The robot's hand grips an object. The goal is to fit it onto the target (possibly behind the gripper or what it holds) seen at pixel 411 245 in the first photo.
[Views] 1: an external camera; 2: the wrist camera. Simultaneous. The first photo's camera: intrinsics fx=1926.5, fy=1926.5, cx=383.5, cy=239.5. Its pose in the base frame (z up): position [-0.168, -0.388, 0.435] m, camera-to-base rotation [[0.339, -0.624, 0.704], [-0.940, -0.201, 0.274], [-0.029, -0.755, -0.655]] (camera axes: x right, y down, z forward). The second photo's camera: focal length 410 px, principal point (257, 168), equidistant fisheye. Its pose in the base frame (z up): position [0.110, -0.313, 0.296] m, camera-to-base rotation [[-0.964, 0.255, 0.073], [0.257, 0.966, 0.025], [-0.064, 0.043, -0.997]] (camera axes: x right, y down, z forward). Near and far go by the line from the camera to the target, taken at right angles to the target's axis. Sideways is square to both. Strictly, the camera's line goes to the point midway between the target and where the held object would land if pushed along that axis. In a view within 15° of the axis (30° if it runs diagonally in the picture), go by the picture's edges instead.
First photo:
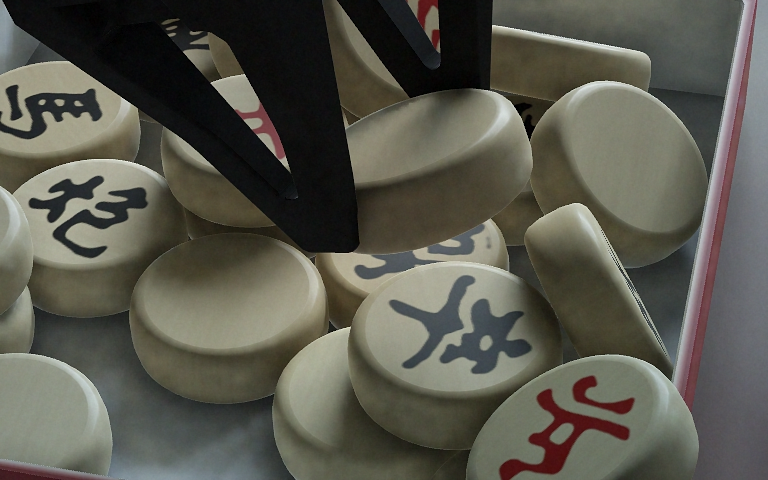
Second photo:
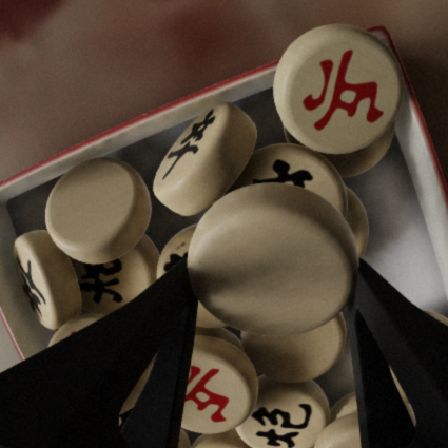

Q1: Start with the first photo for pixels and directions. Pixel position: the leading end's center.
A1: (431, 203)
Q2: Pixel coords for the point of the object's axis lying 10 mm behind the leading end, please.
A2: (415, 160)
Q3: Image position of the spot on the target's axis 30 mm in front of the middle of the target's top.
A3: (408, 145)
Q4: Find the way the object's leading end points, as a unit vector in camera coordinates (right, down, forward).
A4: [0.33, 0.85, 0.40]
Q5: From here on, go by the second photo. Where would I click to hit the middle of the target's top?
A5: (207, 281)
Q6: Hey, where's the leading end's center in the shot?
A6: (274, 248)
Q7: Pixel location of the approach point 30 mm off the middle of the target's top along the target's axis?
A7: (191, 307)
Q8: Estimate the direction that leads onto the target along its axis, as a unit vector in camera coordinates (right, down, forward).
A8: [0.06, -0.04, 1.00]
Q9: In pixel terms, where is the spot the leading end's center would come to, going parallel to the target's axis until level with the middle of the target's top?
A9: (277, 221)
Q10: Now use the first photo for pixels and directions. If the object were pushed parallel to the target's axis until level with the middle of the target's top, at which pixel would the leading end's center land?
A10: (434, 358)
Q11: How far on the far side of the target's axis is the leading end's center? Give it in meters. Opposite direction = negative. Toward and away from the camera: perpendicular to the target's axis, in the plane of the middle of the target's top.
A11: -0.0380
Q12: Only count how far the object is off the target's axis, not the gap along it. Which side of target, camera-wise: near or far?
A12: Near.
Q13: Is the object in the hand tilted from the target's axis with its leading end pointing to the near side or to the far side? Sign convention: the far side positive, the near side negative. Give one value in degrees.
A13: -16
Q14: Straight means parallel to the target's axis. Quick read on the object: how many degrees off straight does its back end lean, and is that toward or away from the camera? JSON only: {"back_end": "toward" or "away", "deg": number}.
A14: {"back_end": "away", "deg": 16}
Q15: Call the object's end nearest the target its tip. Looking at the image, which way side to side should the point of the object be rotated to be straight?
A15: Left
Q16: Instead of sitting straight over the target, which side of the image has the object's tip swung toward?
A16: Right
